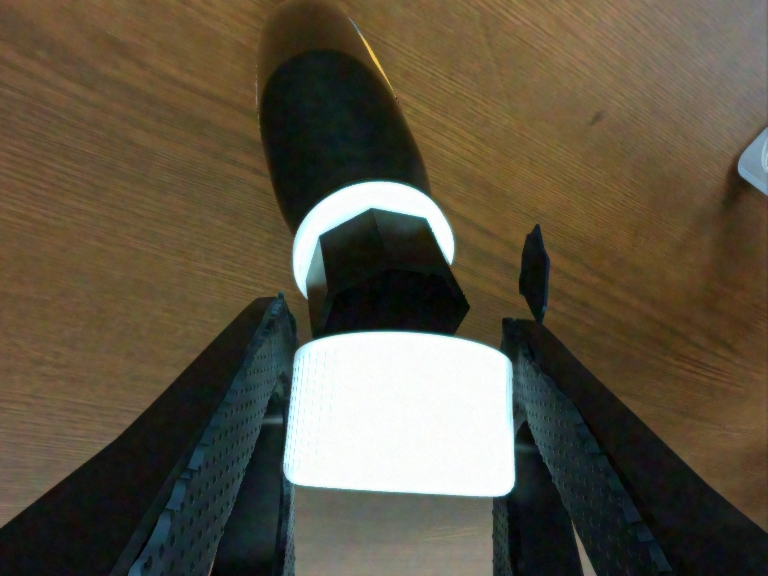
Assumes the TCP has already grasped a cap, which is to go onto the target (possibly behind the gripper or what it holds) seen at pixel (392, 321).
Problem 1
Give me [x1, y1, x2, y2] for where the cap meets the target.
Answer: [160, 146, 590, 576]
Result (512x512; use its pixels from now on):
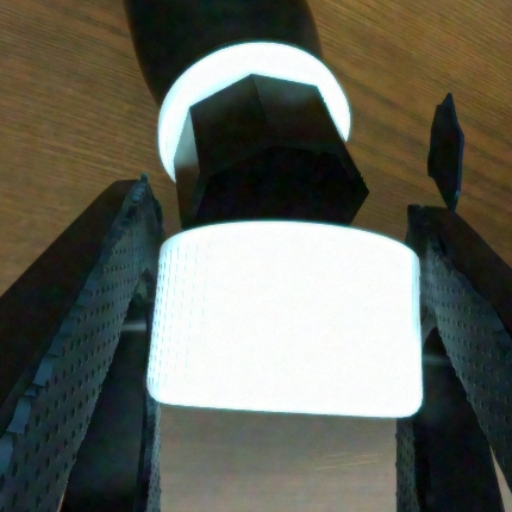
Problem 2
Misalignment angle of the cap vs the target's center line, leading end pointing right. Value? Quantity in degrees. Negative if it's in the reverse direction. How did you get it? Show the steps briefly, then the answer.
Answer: Leading end at [288, 261]
10 mm back along its center line: [284, 347]
If it were straight, that would be at [308, 332]
The difference has a component of 27.8 px left
At about 9.02 px/mm, that's 27.8 / 9.02 = 3.1 mm
Its rear end leans asin(3.1 / 10) = 18° that way, so its leading end points right
=> +18
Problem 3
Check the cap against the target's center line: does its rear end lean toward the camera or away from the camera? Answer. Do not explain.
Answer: away
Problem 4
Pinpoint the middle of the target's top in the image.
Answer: [276, 209]
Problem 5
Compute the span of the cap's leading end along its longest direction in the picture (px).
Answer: 258
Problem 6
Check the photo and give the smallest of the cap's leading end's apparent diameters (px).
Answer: 66
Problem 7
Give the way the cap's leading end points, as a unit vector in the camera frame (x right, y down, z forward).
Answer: [0.05, -0.92, 0.40]
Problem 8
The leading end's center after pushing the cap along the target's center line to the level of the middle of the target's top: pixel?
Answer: [273, 209]
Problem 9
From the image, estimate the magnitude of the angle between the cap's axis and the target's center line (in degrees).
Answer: 28
